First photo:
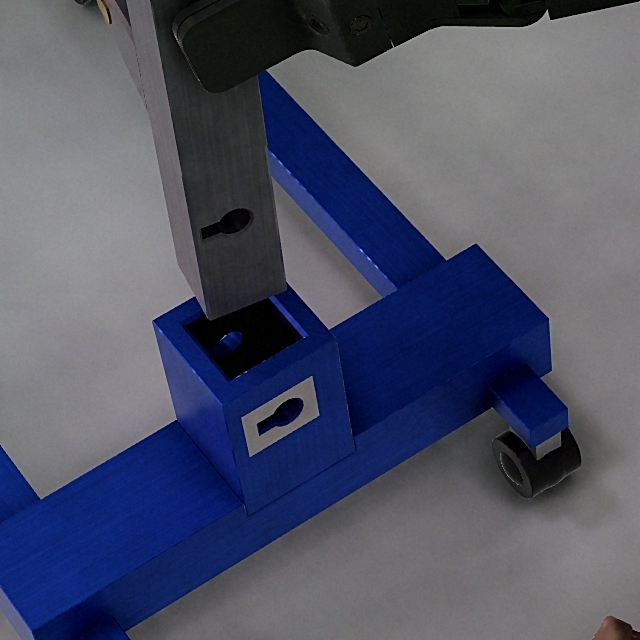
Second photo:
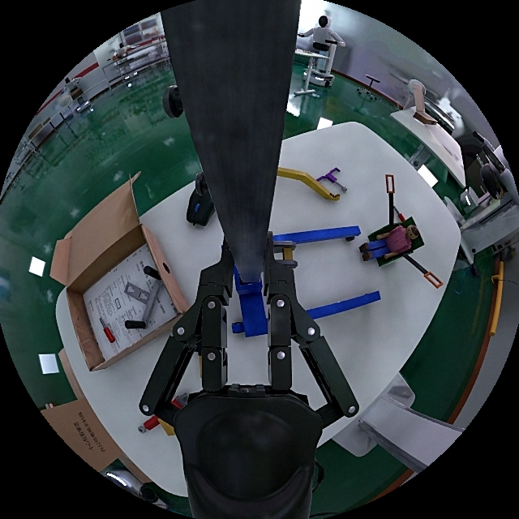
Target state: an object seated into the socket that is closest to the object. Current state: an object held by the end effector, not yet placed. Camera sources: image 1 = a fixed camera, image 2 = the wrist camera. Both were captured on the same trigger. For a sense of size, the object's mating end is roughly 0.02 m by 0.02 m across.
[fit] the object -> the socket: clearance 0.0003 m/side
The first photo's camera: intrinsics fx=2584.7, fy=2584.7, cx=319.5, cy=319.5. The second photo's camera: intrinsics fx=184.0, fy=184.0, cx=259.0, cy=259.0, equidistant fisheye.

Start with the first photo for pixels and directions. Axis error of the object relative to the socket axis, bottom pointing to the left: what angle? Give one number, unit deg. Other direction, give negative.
1.5
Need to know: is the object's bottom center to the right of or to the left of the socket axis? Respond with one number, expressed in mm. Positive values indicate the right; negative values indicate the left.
0
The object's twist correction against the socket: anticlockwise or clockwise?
The twist correction is anticlockwise.
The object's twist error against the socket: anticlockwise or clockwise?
The twist error is clockwise.
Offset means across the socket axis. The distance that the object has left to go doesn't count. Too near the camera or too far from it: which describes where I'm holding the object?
Too far from it.
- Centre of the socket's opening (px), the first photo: [243, 329]
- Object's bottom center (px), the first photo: [232, 278]
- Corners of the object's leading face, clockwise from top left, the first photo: [176, 264], [254, 233], [288, 291], [209, 323]
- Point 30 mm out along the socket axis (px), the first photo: [226, 248]
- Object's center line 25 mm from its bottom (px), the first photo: [220, 207]
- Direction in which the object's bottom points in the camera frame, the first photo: [0.08, 0.62, 0.78]
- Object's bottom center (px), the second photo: [251, 273]
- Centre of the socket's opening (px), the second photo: [247, 275]
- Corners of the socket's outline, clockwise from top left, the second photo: [237, 268], [254, 266], [257, 282], [239, 285]
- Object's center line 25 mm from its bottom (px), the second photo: [250, 268]
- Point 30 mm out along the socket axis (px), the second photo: [246, 269]
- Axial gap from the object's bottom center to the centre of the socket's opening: 13 mm
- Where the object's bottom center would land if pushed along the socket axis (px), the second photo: [251, 276]
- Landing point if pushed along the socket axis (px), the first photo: [240, 313]
